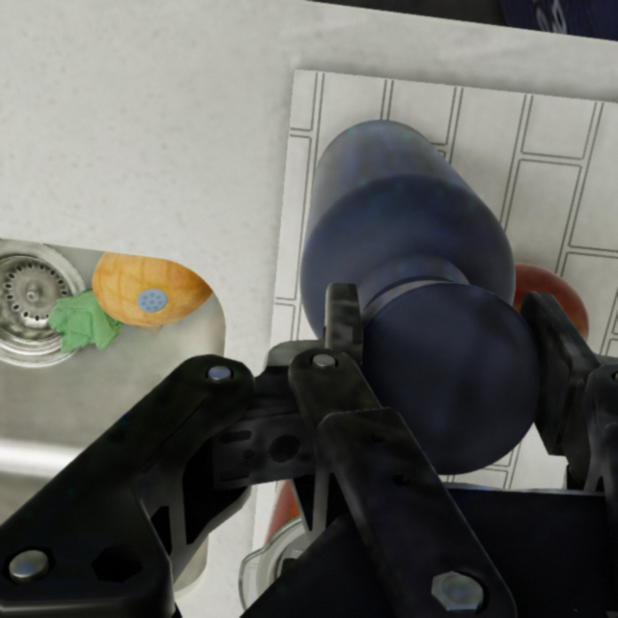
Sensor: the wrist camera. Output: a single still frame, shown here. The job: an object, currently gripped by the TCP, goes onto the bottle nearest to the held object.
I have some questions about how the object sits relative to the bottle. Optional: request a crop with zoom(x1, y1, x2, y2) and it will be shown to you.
zoom(300, 250, 600, 550)
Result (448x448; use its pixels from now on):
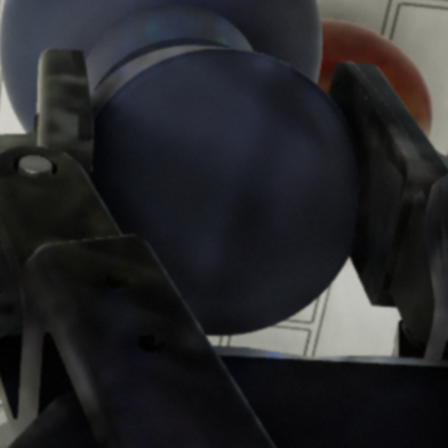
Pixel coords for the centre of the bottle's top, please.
(181, 131)
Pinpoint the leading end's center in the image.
(189, 169)
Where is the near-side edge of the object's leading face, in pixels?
(151, 51)
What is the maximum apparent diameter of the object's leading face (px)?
250 px
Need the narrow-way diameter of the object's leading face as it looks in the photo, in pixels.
244 px
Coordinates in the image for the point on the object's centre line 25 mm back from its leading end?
(217, 192)
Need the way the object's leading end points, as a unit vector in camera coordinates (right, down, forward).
[0.01, -0.06, 1.00]
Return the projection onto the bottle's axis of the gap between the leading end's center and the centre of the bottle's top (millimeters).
15.4 mm
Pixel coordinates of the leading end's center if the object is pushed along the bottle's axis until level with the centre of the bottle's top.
(179, 133)
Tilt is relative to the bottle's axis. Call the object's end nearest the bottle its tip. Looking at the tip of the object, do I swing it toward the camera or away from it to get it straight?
Toward
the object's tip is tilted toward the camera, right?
no
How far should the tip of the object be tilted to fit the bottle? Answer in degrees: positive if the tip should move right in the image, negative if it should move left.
+7°
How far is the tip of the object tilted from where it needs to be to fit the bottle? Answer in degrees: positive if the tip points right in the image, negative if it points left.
-7°
